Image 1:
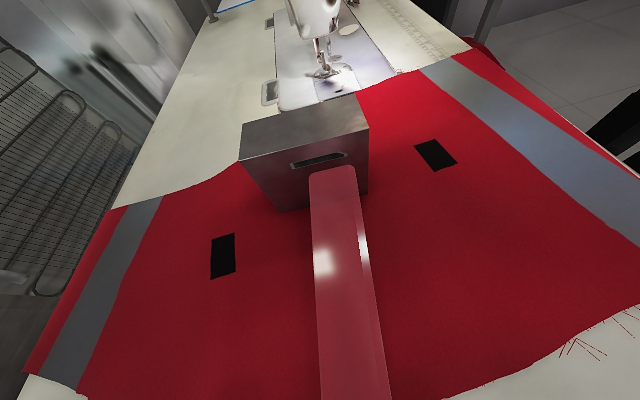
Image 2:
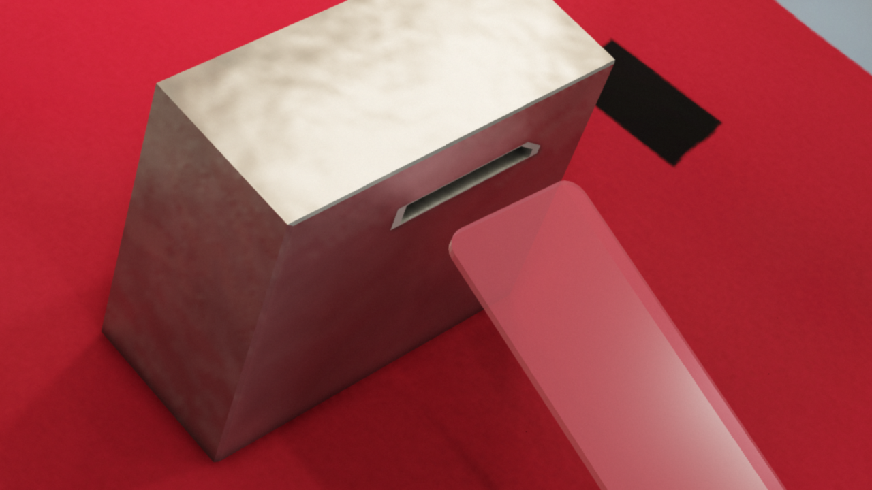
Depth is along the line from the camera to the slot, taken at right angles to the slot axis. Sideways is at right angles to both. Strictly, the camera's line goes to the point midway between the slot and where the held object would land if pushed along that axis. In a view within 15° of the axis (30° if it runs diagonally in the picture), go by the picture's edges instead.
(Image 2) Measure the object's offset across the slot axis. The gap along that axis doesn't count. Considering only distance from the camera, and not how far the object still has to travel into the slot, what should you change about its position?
Move it closer to the camera
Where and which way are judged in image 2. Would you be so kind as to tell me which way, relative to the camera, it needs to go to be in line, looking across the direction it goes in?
Toward the camera
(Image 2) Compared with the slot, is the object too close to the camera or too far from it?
Too far
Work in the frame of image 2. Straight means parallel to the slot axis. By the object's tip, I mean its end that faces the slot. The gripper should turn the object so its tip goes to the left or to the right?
So the tip goes to the left.
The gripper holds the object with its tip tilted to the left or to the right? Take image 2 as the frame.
The tip is tilted to the right.
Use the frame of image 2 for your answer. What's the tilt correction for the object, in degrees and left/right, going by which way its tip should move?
10.7° left
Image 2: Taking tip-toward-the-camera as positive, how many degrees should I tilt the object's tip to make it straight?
-4.1 degrees
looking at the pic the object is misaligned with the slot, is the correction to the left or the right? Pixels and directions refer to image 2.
to the left
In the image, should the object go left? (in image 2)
Yes
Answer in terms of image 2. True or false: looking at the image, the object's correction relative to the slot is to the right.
False
